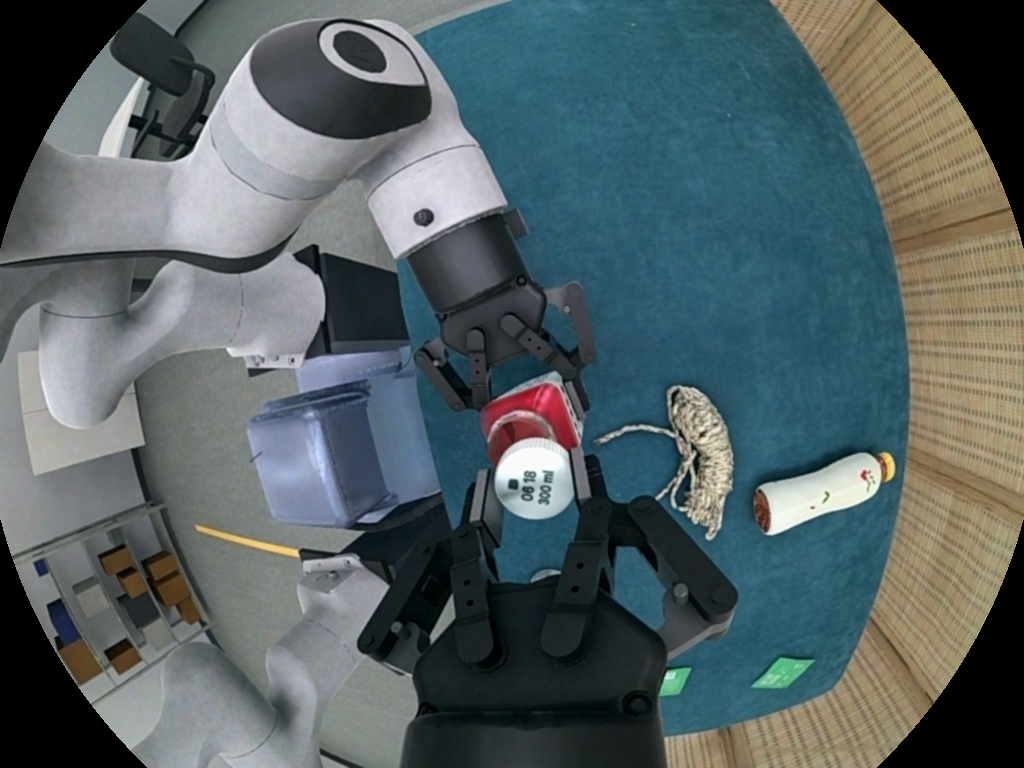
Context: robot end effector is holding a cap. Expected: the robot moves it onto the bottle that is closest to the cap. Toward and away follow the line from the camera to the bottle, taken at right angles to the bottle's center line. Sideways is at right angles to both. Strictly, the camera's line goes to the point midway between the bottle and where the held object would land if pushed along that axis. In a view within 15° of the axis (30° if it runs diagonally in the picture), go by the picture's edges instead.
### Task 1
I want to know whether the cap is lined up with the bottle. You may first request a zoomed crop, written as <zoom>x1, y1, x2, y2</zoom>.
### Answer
<zoom>440, 360, 660, 580</zoom>
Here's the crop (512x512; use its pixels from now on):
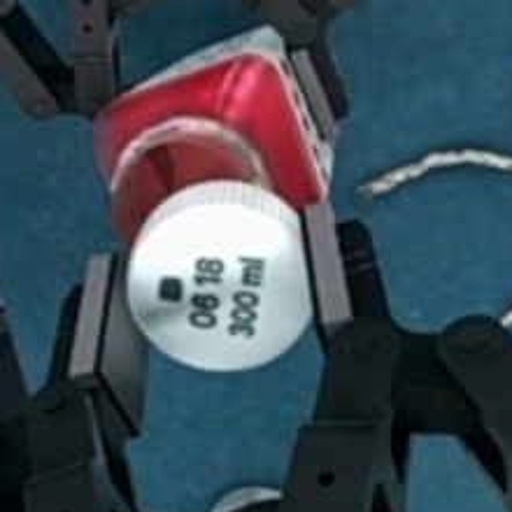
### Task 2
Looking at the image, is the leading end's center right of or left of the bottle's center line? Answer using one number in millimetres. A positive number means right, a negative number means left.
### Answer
15
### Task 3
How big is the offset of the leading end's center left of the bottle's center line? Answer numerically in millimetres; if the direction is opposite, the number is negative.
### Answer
-15
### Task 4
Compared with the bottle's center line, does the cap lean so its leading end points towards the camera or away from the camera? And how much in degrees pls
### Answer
towards, 2°
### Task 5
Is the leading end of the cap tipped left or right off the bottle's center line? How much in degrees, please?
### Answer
left, 7°
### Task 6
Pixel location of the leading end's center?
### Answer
[226, 259]
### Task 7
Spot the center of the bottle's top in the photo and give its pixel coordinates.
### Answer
[190, 196]
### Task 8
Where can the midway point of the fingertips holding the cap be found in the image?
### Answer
[220, 276]
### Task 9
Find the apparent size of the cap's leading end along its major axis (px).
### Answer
170 px
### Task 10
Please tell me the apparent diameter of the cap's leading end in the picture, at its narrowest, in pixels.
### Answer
151 px
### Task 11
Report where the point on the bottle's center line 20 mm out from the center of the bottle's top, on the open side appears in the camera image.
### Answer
[173, 219]
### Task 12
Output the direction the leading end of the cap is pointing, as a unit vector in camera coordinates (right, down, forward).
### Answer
[0.14, -0.21, 0.97]
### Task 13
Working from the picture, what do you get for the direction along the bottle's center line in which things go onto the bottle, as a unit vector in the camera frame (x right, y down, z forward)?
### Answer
[0.23, -0.12, 0.97]
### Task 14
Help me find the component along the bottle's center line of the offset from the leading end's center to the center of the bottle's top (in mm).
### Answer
29 mm
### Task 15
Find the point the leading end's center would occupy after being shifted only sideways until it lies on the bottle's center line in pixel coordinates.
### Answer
[164, 231]
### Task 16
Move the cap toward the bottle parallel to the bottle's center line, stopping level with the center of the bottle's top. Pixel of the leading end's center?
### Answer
[244, 220]
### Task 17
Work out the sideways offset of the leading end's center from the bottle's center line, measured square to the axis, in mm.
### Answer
16 mm
